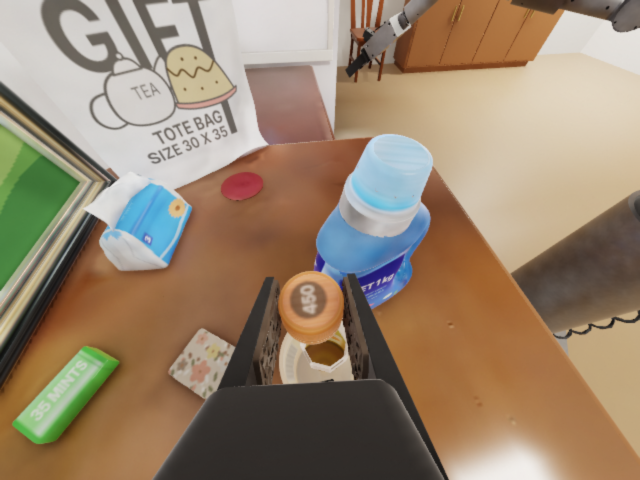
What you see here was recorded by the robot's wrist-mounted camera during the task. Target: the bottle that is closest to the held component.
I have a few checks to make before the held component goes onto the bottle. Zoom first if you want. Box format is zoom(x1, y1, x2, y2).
zoom(240, 240, 390, 390)
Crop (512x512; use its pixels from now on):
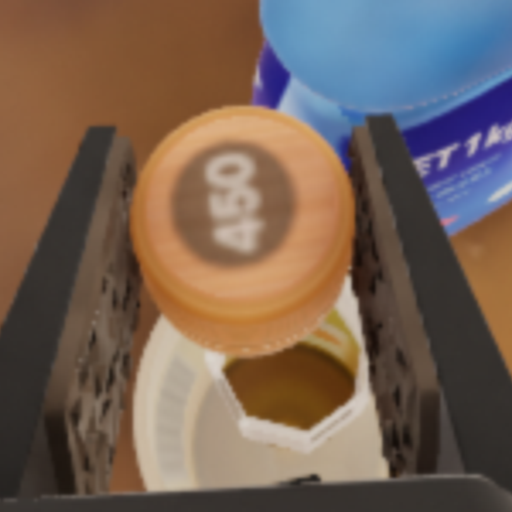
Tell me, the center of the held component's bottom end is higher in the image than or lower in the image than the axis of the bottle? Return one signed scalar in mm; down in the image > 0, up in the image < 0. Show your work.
Leading end at (247, 246), bottle at (292, 342)
Gap along the axis ≈ 4.3 mm
Pushed straight on, it lands at (248, 255)
Its miss has a component of 87.4 px up in the image
Scale that way ≈ 6.72 px/mm
Offset = 87.4 / 6.72 = 13.0 mm
Answer: -13.0
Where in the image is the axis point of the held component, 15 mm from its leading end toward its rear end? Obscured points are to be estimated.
(243, 211)
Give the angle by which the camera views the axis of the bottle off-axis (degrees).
11°
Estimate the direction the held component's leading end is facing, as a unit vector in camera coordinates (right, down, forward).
[0.01, 0.59, 0.80]
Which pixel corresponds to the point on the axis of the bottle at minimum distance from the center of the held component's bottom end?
(293, 336)
